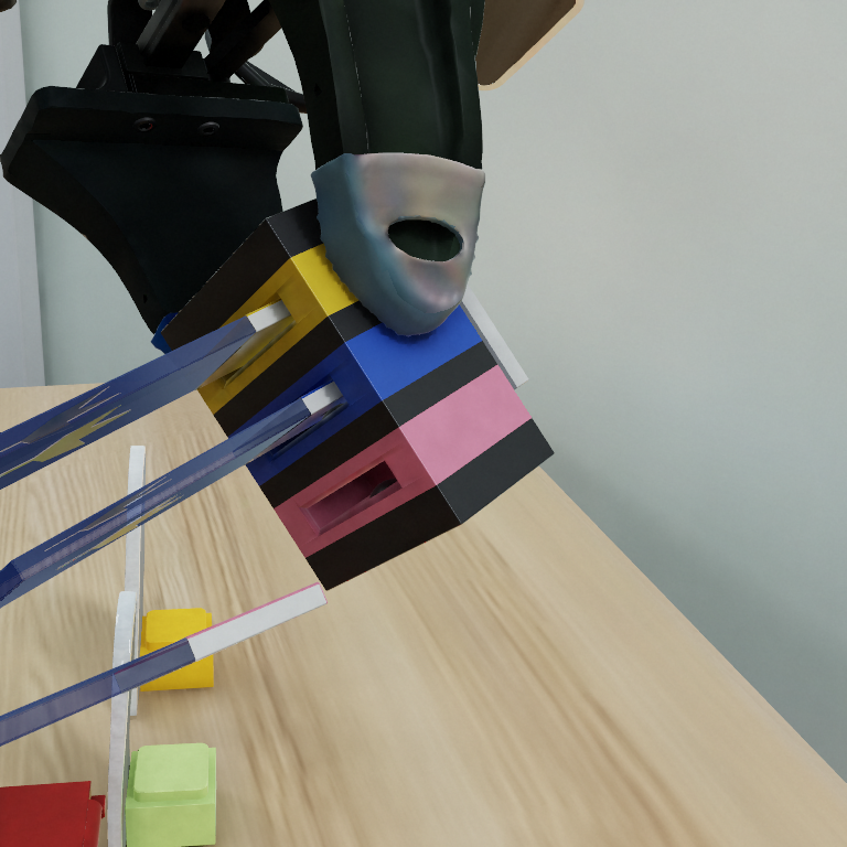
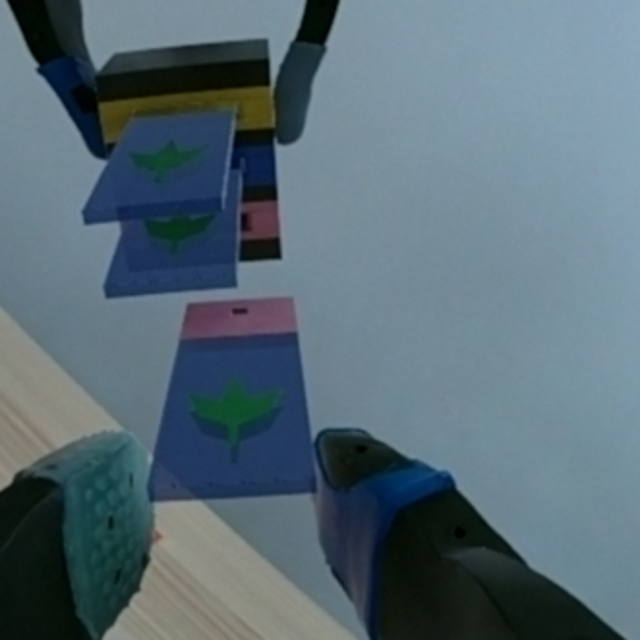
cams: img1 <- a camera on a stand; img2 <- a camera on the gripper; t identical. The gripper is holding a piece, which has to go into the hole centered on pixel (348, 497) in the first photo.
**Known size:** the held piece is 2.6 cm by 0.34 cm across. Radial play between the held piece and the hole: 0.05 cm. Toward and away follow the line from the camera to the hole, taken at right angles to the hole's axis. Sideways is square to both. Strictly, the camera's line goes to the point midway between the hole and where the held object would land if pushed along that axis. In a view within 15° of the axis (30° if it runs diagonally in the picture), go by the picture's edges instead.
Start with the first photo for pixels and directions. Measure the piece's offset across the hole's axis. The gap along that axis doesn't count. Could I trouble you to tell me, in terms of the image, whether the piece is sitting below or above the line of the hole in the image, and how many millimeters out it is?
Below, 8.9 mm
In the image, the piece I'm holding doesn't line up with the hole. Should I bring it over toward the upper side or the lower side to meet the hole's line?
upper
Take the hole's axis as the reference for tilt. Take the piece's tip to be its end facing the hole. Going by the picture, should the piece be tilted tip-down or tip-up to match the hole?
tip-up
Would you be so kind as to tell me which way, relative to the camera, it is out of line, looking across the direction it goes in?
Toward the camera
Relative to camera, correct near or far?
Far
